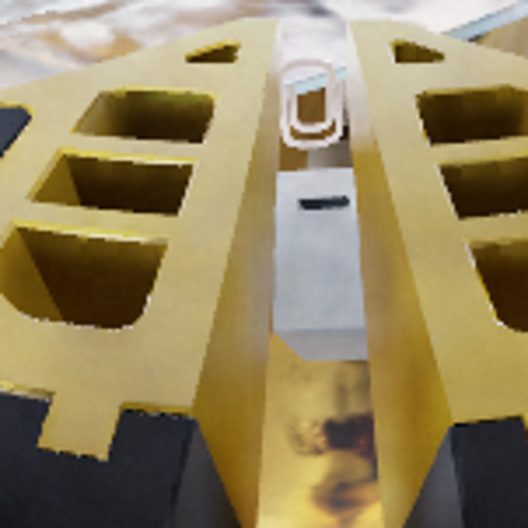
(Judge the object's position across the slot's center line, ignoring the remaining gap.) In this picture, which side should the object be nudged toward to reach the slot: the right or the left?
It should be nudged toward the left.
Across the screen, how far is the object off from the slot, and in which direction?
1.8 mm to the right
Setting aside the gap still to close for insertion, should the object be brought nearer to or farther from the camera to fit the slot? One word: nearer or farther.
farther
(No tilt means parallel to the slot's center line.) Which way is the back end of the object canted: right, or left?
It's canted right.
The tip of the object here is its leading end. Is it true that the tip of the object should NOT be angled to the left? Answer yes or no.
yes
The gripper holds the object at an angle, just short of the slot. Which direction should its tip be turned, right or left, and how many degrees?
Right, 6 degrees
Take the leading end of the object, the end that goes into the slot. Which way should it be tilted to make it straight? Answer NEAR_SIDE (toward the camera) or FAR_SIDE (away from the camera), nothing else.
NEAR_SIDE
